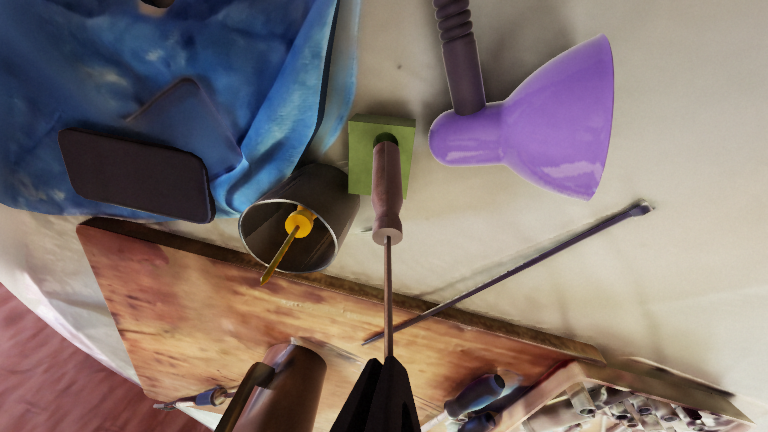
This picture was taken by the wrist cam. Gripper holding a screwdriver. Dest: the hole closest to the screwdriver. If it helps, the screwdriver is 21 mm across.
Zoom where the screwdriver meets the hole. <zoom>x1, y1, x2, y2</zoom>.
<zoom>340, 110, 460, 230</zoom>
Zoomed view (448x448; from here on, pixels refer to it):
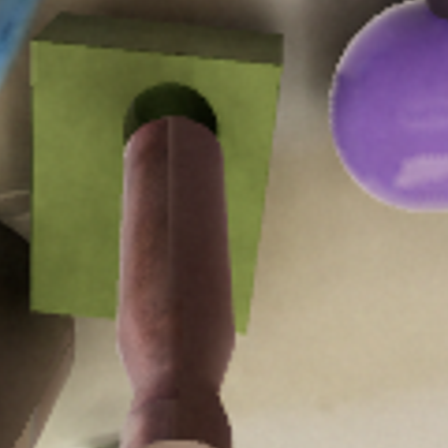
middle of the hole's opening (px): (170, 131)
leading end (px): (173, 148)
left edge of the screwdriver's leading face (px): (133, 139)
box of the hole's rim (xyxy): [123, 83, 218, 178]
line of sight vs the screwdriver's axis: 35.0 degrees
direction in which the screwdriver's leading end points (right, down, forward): [0.00, -0.75, 0.66]
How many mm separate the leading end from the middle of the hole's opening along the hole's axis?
Unclear at this size: roughly 2 to 26 mm. A closer look would settle it.
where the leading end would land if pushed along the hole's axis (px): (178, 132)
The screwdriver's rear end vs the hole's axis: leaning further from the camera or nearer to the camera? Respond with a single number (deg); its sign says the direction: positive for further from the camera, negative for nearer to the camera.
16.0
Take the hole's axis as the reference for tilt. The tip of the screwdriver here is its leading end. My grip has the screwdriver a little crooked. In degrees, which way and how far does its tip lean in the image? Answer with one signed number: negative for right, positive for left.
10.4°
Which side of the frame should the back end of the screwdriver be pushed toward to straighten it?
Left
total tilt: 19.0 degrees
